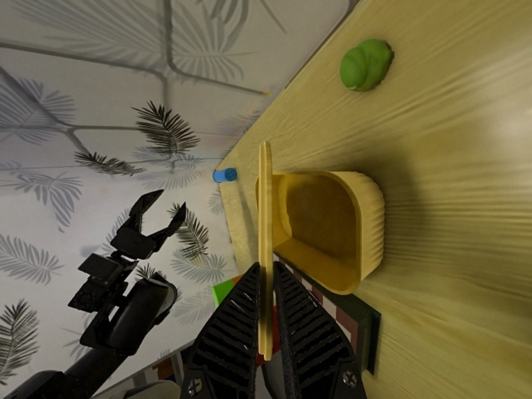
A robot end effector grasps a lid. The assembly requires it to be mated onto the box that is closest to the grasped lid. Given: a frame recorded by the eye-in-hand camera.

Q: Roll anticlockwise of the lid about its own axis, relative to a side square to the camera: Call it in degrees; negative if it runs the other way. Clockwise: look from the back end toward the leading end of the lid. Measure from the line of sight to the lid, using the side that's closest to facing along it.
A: -2
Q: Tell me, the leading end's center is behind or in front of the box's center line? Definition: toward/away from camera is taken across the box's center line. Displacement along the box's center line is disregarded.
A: In front
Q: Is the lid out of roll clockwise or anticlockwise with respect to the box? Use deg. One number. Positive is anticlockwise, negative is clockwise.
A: +19
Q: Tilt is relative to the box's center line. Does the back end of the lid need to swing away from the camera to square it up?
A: No
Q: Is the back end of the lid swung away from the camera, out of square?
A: Yes
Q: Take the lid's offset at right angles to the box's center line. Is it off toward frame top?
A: No
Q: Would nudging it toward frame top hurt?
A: No
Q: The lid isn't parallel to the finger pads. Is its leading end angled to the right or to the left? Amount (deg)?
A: Hard to tell from this view: somewhere between 65 degrees right and 104 degrees right. A closer look or another angle would help.
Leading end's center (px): (264, 234)
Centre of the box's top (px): (289, 221)
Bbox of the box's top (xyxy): [254, 170, 360, 293]
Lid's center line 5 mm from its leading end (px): (260, 234)
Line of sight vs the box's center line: 57 degrees
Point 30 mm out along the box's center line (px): (274, 225)
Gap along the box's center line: 65.4 mm
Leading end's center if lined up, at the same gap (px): (254, 232)
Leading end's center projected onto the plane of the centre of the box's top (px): (303, 221)
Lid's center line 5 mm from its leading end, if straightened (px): (261, 235)
